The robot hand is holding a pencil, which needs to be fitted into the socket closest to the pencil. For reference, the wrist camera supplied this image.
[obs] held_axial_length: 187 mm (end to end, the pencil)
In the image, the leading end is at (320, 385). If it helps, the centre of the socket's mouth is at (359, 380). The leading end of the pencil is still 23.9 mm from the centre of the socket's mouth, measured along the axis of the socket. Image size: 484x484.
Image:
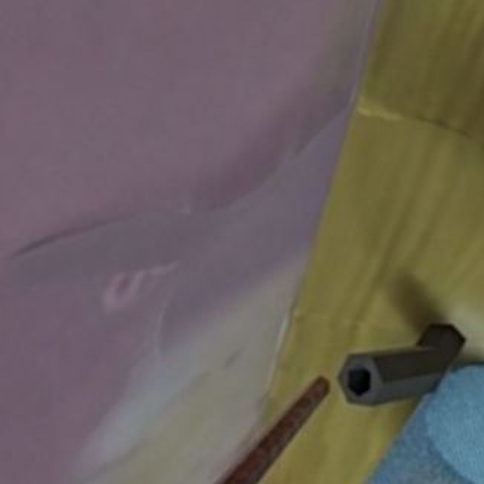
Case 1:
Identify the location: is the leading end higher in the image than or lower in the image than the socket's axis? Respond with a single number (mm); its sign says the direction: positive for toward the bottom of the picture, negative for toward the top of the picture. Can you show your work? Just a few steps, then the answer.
Leading end at (320, 385), socket at (359, 380)
Gap along the axis ≈ 23.9 mm
Pushed straight in, it lands at (364, 378)
Its miss has a component of 1.2 px toward the top of the picture
Scale that way ≈ 2.8 px/mm
Offset = 1.2 / 2.8 = 0.4 mm
Final answer: -0.4
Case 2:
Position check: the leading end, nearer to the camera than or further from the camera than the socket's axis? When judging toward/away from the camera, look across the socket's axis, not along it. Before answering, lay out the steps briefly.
Leading end at (320, 385), socket at (359, 380)
Gap along the axis ≈ 23.9 mm
Pushed straight in, it lands at (364, 378)
Its miss has a component of 5.1 px nearer to the camera
Scale that way ≈ 2.23 px/mm
Offset = 5.1 / 2.23 = 2.3 mm
Final answer: Nearer
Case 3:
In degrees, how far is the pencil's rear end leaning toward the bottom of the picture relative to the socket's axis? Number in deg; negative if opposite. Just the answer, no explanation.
12
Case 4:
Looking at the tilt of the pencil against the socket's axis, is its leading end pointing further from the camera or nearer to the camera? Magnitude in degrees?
Further, 26 degrees
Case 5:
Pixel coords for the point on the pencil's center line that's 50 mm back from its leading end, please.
(280, 432)
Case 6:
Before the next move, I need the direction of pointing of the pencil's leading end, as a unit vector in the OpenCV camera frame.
[0.15, -0.24, 0.96]
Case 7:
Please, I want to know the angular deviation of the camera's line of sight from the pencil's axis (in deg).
19 degrees
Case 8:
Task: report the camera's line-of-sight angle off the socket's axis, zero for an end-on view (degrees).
38 degrees
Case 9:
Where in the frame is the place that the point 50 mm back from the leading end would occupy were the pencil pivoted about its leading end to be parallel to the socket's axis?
(202, 405)
